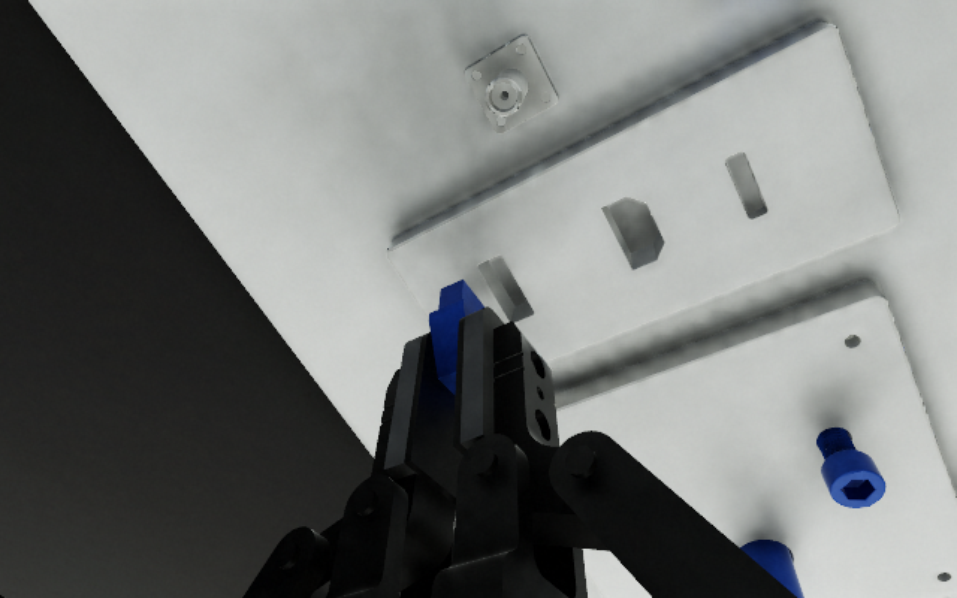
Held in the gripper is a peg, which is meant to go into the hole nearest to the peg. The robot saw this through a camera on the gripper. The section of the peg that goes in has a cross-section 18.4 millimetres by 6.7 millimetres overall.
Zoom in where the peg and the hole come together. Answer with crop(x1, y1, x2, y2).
crop(350, 160, 560, 370)
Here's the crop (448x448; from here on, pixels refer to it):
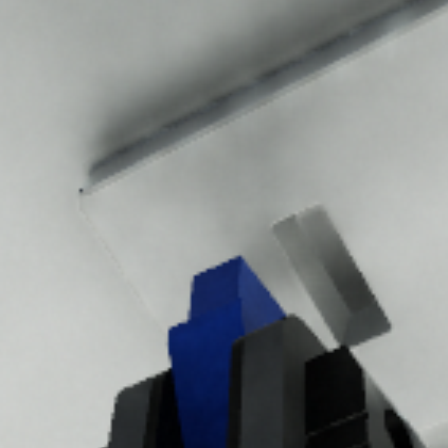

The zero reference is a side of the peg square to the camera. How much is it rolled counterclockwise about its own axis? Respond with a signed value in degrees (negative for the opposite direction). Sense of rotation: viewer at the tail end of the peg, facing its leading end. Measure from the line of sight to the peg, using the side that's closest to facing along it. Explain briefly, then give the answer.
Across its leading end, its midline runs from [233, 326] to [280, 306]
Square to the camera, that would run from [229, 314] to [284, 318]
So it's rolled about 33° counterclockwise
=> 33

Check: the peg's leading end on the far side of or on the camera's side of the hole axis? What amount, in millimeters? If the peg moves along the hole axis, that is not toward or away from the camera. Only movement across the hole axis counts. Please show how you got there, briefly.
Leading end at [256, 316], hole at [331, 278]
Gap along the axis ≈ 10.2 mm
Pushed straight in, it lands at [270, 279]
Its miss has a component of 19.3 px away from the camera
Scale that way ≈ 7.01 px/mm
Offset = 19.3 / 7.01 = 2.8 mm
=> 2.8 mm to the far side

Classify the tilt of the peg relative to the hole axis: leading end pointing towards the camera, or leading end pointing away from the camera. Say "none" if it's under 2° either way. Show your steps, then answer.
If it were straight, the peg would be seen about 30° from end-on
It's seen about 43° from end-on
Its tail end leans 43 - 30 = 13° away from the camera, so its leading end points towards the camera
=> towards

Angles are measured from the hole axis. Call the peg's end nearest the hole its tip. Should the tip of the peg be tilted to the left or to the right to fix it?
The tip should be tilted to the right.

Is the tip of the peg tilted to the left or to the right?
The tip is tilted to the left.
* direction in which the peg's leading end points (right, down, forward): [0.03, -0.67, 0.74]
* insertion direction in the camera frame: [0.16, -0.45, 0.88]
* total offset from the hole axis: 7.9 mm
